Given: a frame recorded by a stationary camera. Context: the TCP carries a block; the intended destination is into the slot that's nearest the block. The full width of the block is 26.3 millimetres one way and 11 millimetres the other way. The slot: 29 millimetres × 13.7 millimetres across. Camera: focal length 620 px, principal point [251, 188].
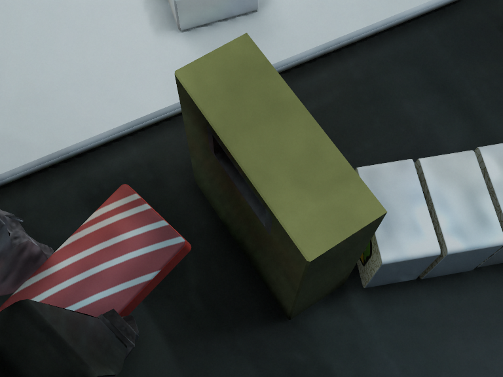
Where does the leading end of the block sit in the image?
[159, 214]
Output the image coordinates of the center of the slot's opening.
[238, 181]
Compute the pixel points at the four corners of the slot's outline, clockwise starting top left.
[212, 134], [266, 211], [265, 226], [214, 154]
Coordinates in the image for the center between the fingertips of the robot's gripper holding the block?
[88, 299]
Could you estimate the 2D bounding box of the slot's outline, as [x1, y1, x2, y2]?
[212, 134, 266, 226]
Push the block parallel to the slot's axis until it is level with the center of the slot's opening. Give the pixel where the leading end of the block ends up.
[231, 172]
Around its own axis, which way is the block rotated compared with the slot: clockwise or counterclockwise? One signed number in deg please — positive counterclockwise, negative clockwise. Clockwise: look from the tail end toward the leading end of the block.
-4.4
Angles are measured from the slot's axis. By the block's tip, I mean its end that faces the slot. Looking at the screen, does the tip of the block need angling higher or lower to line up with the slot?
Lower
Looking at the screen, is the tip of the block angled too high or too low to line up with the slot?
Too high
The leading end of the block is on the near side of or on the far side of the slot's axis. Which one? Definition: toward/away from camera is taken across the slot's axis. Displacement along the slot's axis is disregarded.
far side
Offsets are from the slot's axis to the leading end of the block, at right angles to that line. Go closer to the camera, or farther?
Closer.
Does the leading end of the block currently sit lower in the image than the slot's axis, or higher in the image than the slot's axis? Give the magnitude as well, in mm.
3.3 mm higher
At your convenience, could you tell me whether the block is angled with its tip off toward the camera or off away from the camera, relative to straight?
Toward
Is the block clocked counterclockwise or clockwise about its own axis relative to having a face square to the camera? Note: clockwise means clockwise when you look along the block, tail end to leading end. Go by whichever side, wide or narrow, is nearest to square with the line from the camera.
counterclockwise
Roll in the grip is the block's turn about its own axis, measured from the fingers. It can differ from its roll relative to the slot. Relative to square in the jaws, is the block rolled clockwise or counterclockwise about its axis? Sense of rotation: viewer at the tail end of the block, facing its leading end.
clockwise
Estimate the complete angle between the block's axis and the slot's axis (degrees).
16.0
